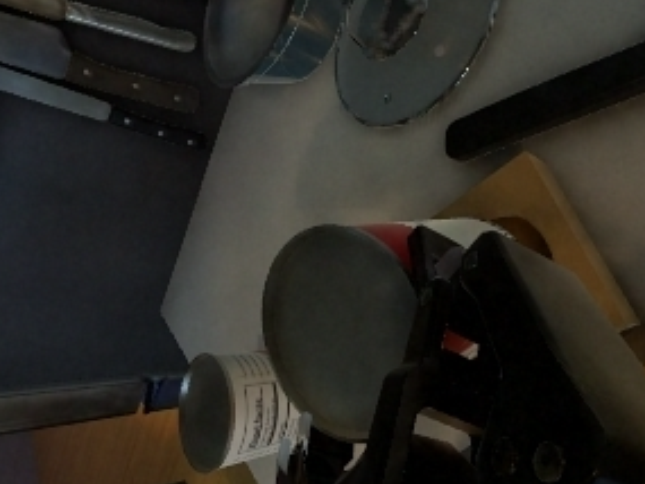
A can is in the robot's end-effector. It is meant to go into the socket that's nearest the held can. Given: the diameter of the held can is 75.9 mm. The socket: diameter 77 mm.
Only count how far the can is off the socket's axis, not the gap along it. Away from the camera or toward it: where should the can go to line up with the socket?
Toward it

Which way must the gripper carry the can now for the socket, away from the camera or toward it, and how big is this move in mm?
Toward the camera, 5.5 mm.

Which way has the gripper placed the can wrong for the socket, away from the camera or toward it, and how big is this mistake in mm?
Away from the camera, 5.5 mm.

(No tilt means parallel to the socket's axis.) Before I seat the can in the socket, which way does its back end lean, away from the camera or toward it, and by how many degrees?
Toward the camera, by 7.7 degrees.

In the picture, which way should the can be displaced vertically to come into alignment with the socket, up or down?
Up

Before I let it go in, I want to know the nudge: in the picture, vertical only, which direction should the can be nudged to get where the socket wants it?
Up

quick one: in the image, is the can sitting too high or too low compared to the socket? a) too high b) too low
b

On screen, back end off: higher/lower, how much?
Lower, 10.8°
